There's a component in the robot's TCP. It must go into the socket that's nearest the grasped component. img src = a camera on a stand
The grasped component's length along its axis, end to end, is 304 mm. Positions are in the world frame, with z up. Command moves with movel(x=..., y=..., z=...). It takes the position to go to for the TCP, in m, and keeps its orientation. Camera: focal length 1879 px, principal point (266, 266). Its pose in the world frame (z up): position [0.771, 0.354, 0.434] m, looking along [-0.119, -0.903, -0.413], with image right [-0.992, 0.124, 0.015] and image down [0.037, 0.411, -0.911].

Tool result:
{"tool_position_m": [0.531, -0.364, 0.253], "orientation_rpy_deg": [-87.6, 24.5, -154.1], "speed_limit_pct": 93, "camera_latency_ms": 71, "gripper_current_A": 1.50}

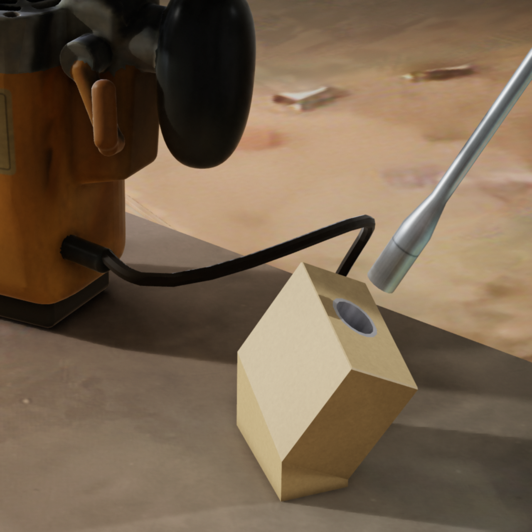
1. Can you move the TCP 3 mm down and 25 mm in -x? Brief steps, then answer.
Now at [0.531, -0.364, 0.253]
Move by [-0.025, 0.000, -0.003]
x: 0.531 - 0.025 = 0.506
y: -0.364 + 0.000 = -0.364
z: 0.253 - 0.003 = 0.250
Answer: movel(x=0.506, y=-0.364, z=0.250)
